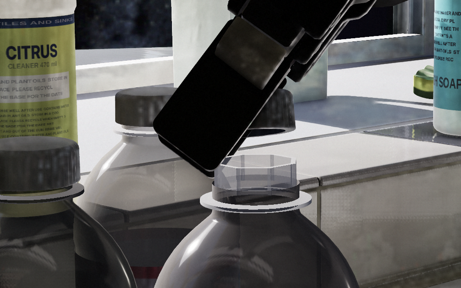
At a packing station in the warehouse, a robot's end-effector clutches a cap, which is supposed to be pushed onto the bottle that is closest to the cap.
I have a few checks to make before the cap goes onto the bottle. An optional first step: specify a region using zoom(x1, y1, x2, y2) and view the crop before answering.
zoom(180, 50, 360, 230)
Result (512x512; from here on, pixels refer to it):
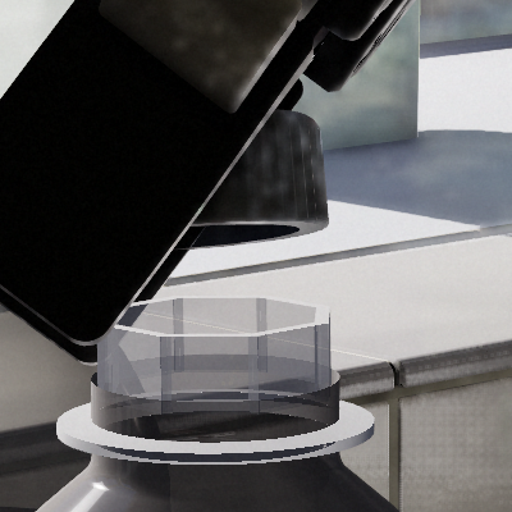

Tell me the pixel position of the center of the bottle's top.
[214, 314]

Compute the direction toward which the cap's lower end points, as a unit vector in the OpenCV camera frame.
[0.07, 0.99, -0.08]

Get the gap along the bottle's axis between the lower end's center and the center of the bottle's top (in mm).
7.1 mm

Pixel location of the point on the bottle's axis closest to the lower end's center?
[213, 244]

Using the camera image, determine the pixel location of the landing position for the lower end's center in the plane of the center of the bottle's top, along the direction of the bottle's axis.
[181, 307]

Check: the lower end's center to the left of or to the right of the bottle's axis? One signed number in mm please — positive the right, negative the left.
-3.3

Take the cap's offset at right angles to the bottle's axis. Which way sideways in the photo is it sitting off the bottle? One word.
left

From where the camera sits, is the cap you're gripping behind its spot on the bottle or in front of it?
Behind

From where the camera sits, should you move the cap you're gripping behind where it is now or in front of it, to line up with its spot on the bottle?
In front

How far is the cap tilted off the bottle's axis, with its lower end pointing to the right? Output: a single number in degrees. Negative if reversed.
4

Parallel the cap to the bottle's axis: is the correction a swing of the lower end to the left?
yes

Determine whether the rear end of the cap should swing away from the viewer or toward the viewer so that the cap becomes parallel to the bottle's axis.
toward
